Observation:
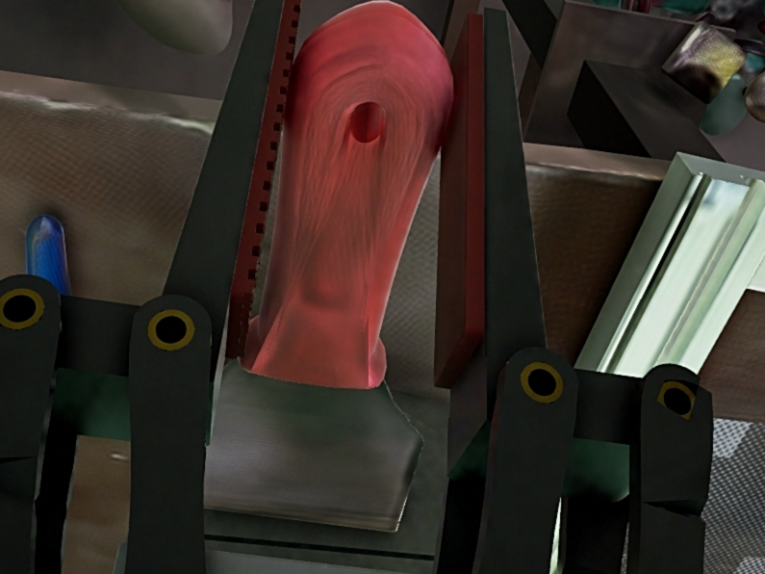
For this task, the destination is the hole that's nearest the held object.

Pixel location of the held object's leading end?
[276, 516]
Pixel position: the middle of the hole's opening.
[317, 547]
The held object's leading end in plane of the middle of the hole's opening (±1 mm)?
Yes
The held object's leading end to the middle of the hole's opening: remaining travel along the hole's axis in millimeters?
0.6 mm
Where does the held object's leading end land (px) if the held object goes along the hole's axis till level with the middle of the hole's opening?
[276, 517]
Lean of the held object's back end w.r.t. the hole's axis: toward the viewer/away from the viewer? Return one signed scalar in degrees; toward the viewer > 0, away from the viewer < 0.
-1
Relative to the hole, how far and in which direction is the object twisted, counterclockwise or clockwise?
It's twisted 2° clockwise.
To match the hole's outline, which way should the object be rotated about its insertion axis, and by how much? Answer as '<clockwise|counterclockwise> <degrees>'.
counterclockwise 2
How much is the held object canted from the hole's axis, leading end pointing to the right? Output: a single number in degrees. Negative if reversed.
0
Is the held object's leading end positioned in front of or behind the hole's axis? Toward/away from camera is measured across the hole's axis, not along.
Behind
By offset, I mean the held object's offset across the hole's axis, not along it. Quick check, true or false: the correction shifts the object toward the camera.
True
